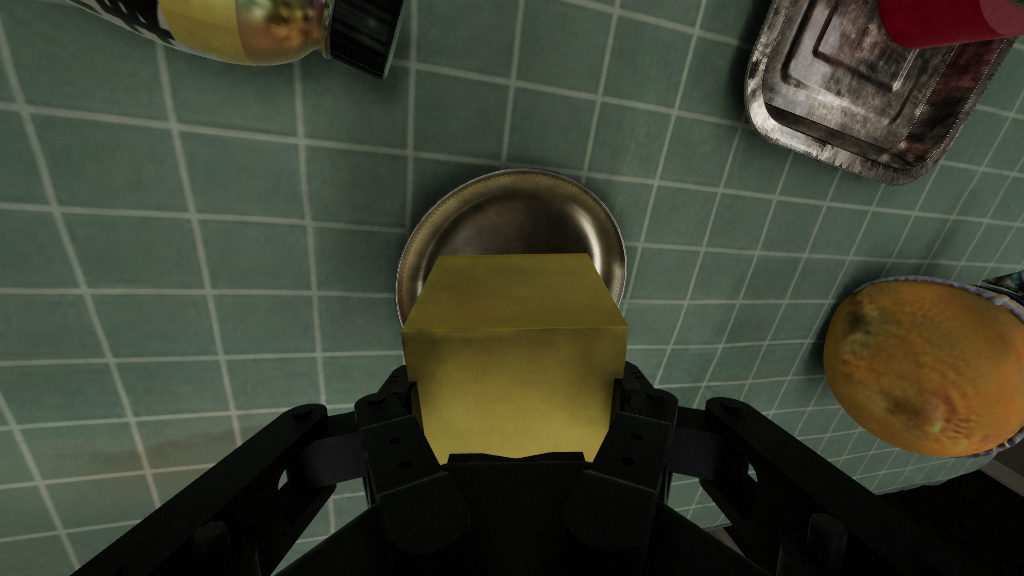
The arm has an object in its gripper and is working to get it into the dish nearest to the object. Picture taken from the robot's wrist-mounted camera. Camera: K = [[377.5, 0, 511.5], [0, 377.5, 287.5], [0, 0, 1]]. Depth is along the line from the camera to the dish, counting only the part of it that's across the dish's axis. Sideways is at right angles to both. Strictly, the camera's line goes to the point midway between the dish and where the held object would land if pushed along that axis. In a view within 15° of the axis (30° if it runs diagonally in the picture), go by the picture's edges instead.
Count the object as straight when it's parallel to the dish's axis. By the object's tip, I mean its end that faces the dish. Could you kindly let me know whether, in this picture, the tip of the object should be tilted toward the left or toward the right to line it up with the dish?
The tip should be tilted toward the left.

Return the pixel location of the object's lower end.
(513, 319)

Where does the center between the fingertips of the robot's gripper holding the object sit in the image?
(515, 374)

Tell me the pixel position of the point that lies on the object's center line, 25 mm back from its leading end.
(513, 346)

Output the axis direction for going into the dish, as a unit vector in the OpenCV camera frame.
[-0.26, -0.39, 0.88]

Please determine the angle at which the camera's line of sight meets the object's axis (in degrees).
29

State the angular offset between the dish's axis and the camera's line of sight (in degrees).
29

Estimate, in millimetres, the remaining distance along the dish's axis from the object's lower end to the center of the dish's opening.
27.3 mm

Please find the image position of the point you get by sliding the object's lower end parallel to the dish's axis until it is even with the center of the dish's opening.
(501, 297)

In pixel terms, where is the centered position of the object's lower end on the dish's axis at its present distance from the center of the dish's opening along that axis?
(532, 313)

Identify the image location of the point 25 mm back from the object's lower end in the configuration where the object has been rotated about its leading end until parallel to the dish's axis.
(527, 345)

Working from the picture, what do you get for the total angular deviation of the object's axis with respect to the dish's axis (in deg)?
15
